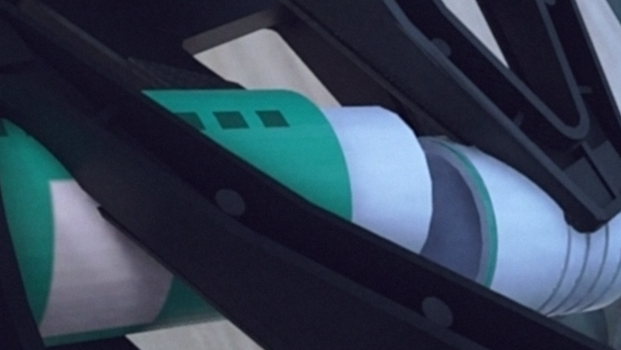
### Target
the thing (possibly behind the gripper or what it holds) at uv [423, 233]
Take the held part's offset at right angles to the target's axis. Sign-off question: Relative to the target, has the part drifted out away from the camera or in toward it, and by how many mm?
In toward the camera, 9 mm
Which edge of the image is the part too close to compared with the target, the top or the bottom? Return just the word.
top
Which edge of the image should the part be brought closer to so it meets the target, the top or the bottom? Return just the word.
bottom
